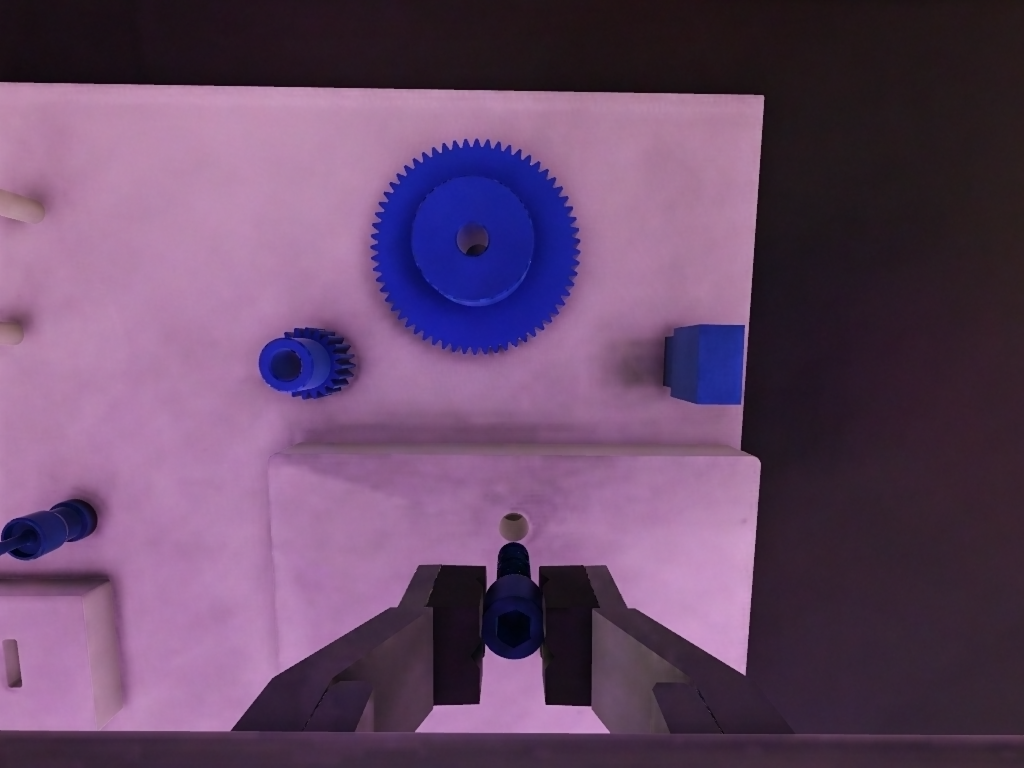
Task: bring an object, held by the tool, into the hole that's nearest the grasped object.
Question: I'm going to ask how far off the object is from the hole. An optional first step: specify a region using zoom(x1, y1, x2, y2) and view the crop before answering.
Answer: zoom(420, 460, 630, 670)
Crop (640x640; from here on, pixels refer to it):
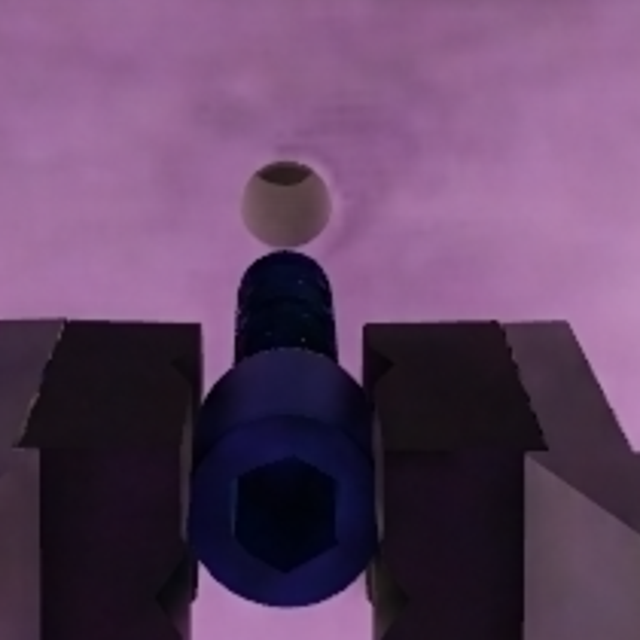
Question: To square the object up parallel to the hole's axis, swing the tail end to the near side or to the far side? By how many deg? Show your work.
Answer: Leading end at (284, 293)
20 mm back along its center line: (283, 439)
If it were straight, that would be at (288, 454)
The difference has a component of 14.7 px to the near side
At about 13.59 px/mm, that's 14.7 / 13.59 = 1.1 mm
Its tail end leans asin(1.1 / 20) = 3° that way, so its leading end points to the far side
=> far side, 3 degrees
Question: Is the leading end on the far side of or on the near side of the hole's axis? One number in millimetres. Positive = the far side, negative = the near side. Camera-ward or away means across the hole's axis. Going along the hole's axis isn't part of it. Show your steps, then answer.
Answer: Leading end at (284, 293), hole at (285, 205)
Gap along the axis ≈ 16.3 mm
Pushed straight in, it lands at (282, 203)
Its miss has a component of 1.7 px to the near side
Scale that way ≈ 9.47 px/mm
Offset = 1.7 / 9.47 = 0.2 mm
=> -0.2
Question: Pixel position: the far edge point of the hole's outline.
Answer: (287, 248)
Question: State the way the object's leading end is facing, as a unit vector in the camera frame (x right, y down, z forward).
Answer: [0.01, -0.04, 1.00]
